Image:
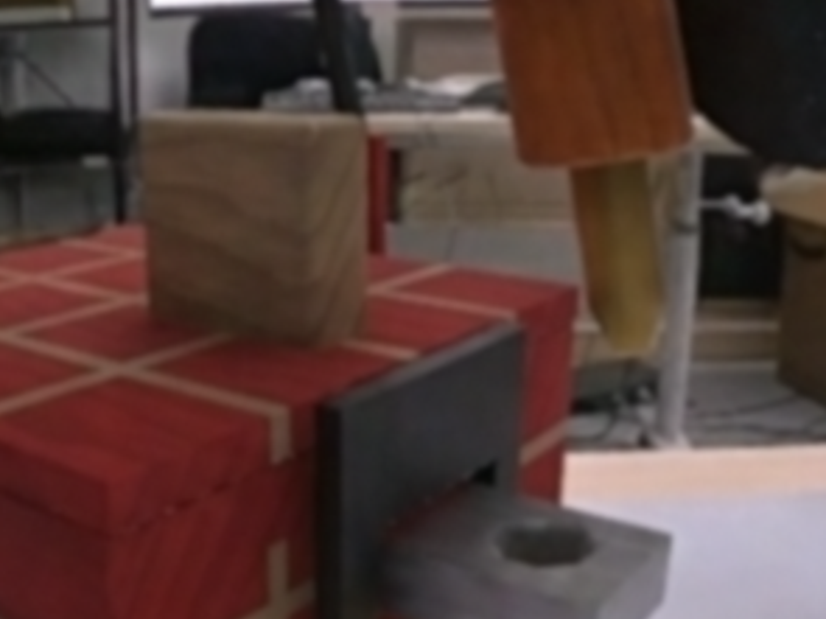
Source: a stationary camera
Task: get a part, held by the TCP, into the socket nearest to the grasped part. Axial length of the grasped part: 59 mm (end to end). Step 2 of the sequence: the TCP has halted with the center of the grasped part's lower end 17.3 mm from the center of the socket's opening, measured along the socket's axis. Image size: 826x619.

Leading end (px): (633, 351)
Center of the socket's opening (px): (542, 542)
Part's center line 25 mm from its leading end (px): (586, 30)
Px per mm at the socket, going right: 11.7
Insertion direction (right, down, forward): [0.02, 0.97, 0.26]
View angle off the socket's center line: 64 deg
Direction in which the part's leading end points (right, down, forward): [0.17, 0.98, 0.14]
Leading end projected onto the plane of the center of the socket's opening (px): (614, 550)
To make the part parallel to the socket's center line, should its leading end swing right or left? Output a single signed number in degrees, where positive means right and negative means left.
-11
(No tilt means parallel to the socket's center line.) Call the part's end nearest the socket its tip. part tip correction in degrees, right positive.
-11
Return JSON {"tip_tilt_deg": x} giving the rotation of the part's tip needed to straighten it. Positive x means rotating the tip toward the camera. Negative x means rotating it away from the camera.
{"tip_tilt_deg": -4}
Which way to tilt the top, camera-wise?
Toward the camera.
